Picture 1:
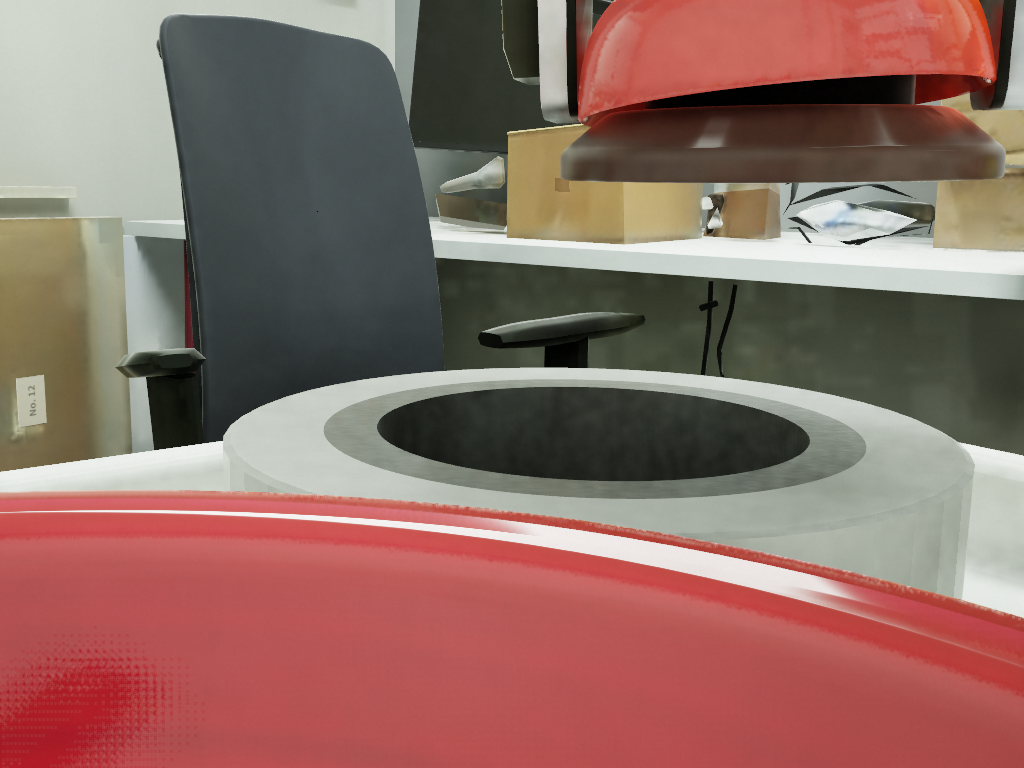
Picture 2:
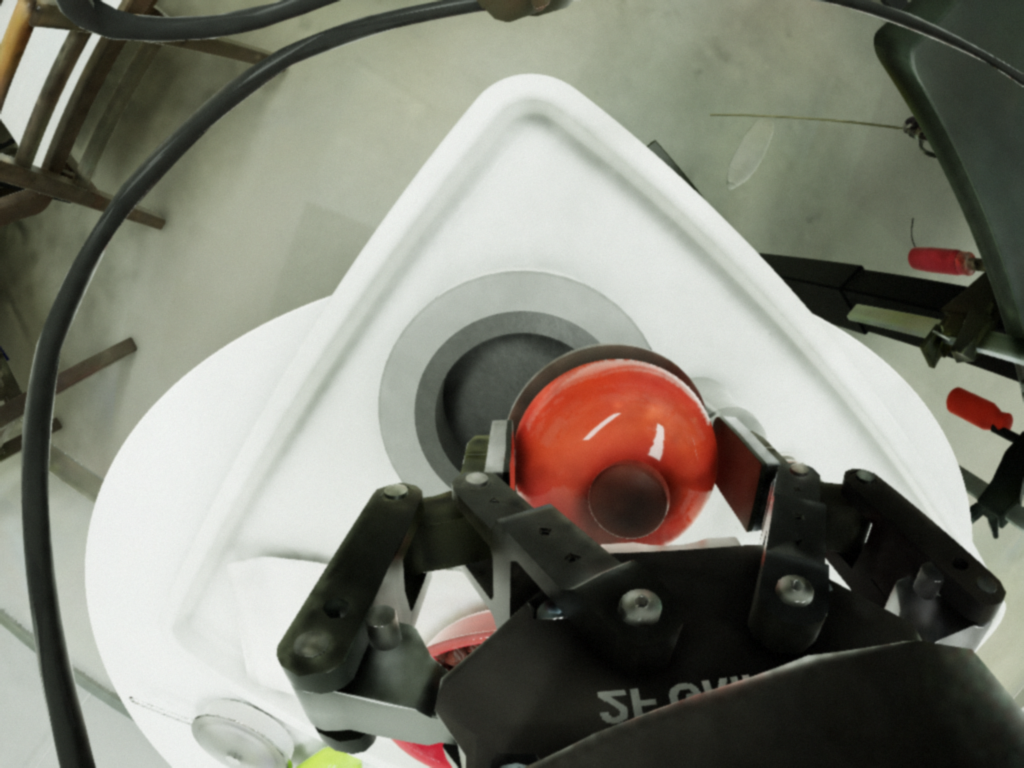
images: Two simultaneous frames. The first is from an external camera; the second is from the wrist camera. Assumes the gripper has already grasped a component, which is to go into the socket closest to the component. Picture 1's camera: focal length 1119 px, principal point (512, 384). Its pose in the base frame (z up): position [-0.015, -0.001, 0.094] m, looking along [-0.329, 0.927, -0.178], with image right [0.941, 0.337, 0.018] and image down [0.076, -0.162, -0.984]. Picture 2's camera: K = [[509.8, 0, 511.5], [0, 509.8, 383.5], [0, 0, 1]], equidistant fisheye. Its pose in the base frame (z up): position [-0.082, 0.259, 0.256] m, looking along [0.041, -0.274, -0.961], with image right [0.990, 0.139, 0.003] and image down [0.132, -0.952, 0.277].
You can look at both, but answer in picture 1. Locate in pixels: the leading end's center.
(772, 177)
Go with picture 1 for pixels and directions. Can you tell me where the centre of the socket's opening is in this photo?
(590, 425)
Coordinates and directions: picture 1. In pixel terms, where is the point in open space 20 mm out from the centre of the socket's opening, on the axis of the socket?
(594, 312)
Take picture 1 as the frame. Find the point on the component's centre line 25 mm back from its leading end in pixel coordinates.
(778, 24)
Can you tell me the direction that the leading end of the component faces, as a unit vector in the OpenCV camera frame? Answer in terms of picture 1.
[0.01, 0.98, 0.20]
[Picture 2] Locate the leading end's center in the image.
(608, 443)
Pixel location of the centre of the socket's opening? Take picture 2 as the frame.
(522, 419)
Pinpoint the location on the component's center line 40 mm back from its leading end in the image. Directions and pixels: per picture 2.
(629, 502)
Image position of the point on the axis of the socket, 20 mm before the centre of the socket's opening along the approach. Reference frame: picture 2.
(523, 436)
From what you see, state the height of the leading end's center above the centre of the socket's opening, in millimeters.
43.4 mm
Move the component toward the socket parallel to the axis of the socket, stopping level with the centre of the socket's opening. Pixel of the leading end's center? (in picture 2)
(589, 404)
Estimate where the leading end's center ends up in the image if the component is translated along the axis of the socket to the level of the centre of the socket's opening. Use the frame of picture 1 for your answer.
(758, 427)
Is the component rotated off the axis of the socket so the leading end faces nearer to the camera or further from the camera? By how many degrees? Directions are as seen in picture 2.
Nearer, 1°
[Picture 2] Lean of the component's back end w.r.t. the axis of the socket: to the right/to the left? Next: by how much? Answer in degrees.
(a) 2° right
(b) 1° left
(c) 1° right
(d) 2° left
d
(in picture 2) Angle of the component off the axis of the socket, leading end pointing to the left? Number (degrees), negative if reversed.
-2
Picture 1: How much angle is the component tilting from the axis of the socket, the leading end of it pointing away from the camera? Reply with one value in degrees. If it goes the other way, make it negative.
1
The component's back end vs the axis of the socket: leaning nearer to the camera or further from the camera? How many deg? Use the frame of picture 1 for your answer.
Nearer, 1°
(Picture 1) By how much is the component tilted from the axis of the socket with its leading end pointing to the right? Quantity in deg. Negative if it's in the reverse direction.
1
